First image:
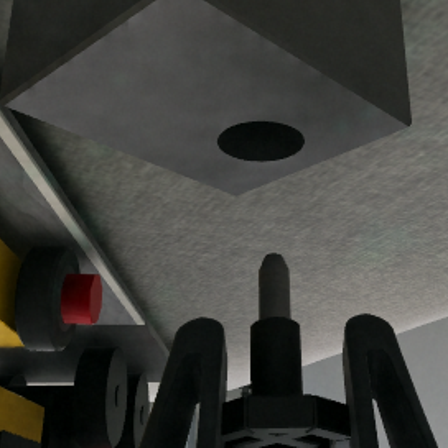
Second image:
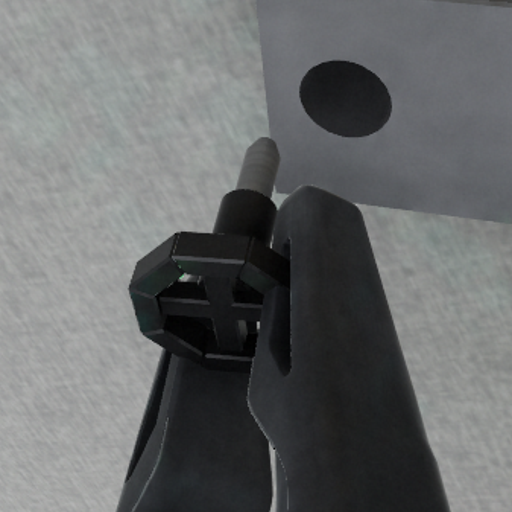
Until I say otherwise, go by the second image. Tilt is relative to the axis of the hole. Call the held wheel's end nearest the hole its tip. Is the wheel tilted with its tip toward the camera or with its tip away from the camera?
It's tilted 3.3° with its tip toward the camera.
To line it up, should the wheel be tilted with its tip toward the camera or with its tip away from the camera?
Tilt it 3.3° with its tip away from the camera.
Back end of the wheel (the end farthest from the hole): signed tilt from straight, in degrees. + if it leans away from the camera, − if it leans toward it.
3.3°
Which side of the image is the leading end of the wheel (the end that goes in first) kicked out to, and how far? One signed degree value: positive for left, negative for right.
7.6°
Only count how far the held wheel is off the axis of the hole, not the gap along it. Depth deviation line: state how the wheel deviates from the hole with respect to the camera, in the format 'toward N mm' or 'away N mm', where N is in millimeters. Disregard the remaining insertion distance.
toward 0.9 mm
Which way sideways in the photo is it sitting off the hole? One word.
left
